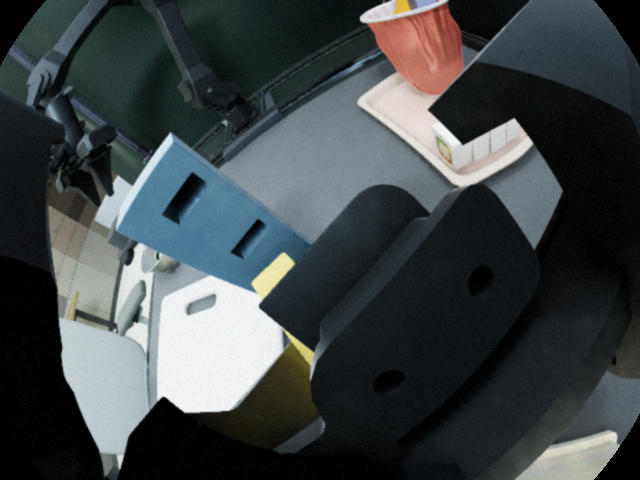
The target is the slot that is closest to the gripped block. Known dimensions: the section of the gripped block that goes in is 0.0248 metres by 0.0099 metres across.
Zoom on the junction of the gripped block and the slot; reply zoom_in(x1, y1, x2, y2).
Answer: zoom_in(220, 200, 330, 310)
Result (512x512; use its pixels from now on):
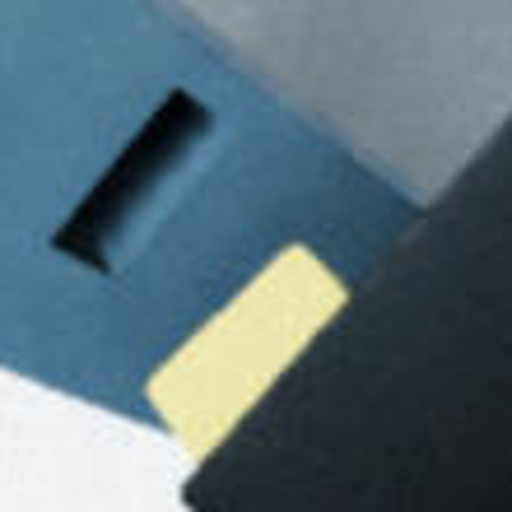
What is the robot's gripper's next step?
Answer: Tilt the gripped block's rear end 7° toward the camera, pivoting on its leading end. Roll it 10° counterclockwise, as seen from its rear end. Then slide it straight in.
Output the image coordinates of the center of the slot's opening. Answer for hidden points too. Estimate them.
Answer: (143, 186)
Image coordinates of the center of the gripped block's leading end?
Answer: (238, 327)
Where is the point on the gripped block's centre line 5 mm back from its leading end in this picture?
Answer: (260, 355)
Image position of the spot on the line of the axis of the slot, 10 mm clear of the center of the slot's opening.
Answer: (171, 225)
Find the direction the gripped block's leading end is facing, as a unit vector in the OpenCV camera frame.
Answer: [-0.60, -0.58, 0.55]
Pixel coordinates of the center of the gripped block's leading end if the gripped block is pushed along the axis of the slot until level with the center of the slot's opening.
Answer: (140, 186)
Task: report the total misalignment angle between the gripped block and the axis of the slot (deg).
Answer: 7°
